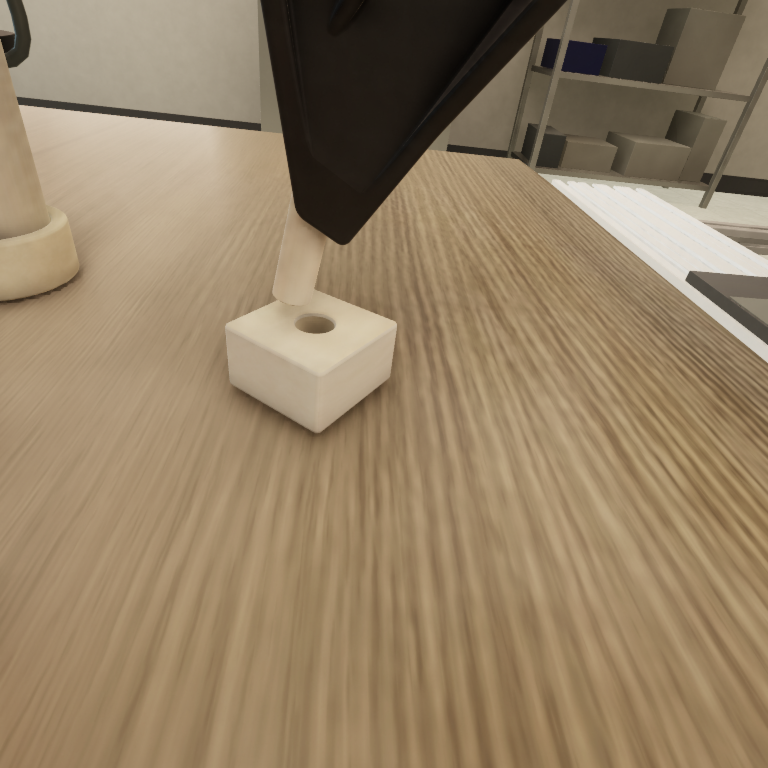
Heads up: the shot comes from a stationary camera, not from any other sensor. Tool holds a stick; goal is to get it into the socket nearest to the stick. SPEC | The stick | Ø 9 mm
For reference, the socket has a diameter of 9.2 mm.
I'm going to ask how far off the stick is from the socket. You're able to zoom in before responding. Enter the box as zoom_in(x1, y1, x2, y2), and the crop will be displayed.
zoom_in(240, 200, 400, 360)
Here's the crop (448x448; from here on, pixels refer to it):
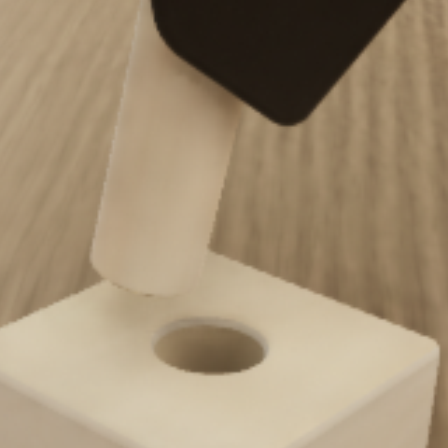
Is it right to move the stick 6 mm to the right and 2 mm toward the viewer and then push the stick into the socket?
No. Tilt the stick's tail end 11.0° to the left, pivoting on its lower end. Then make that move, and guide it straight in.
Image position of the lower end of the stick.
(144, 272)
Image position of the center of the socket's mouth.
(210, 341)
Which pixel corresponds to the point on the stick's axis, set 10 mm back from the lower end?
(169, 159)
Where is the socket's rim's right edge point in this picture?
(267, 343)
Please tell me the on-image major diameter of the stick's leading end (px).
112
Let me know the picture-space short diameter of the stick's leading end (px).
47
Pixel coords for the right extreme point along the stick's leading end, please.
(198, 284)
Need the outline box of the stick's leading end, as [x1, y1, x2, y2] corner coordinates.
[89, 246, 197, 299]
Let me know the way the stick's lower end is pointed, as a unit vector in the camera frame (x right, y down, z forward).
[-0.29, 0.80, 0.53]
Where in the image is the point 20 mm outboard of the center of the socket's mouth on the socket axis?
(217, 109)
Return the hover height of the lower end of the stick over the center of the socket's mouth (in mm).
5
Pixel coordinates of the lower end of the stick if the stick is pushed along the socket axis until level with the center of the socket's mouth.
(144, 325)
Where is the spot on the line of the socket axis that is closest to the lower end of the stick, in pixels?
(211, 288)
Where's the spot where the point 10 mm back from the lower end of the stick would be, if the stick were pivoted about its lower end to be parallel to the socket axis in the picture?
(144, 156)
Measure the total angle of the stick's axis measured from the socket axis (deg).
11.0
